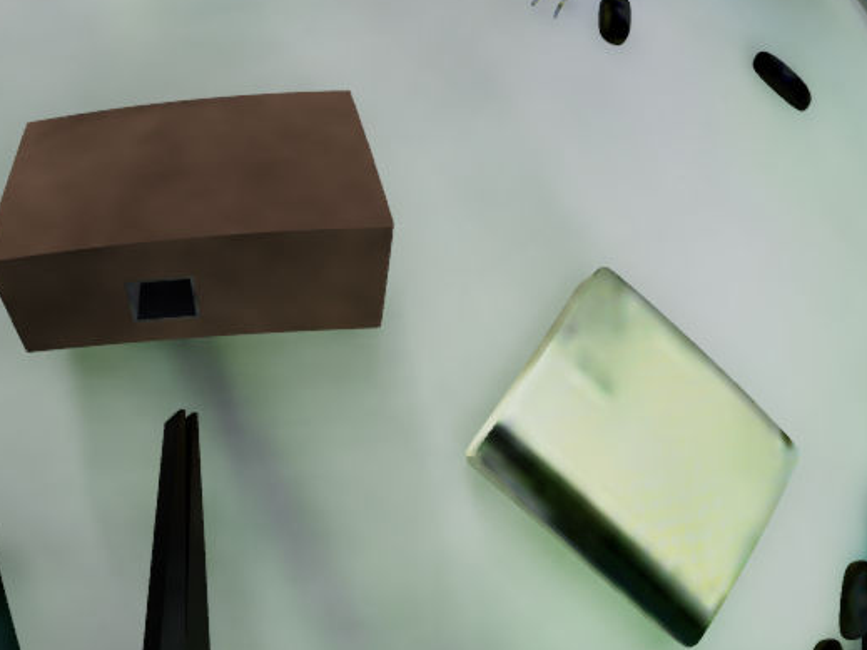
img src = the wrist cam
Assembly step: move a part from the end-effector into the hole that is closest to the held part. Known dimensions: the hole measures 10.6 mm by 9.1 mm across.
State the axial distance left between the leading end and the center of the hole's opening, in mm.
27 mm
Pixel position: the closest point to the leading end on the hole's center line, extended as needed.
(156, 431)
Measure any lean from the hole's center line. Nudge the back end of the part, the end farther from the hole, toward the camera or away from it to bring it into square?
Toward the camera
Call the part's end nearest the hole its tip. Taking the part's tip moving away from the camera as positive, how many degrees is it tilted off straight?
-5°
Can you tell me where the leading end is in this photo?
(180, 417)
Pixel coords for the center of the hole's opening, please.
(162, 300)
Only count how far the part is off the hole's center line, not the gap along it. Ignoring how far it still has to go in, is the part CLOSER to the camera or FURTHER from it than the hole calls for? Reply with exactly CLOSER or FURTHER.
CLOSER
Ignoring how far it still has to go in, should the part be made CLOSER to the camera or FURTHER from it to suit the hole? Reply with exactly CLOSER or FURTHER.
FURTHER
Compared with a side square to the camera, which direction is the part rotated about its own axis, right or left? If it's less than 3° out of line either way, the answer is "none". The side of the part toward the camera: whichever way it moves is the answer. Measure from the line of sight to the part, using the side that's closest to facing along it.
Right
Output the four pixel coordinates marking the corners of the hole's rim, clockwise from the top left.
(127, 284), (190, 278), (196, 315), (137, 320)
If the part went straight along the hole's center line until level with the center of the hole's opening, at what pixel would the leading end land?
(183, 284)
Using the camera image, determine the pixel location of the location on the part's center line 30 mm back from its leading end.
(176, 624)
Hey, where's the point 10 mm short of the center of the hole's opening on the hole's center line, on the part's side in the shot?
(160, 343)
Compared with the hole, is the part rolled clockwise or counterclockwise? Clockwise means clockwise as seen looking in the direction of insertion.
Clockwise
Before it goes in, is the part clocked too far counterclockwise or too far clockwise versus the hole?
clockwise
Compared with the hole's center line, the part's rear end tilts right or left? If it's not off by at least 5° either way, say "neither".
neither
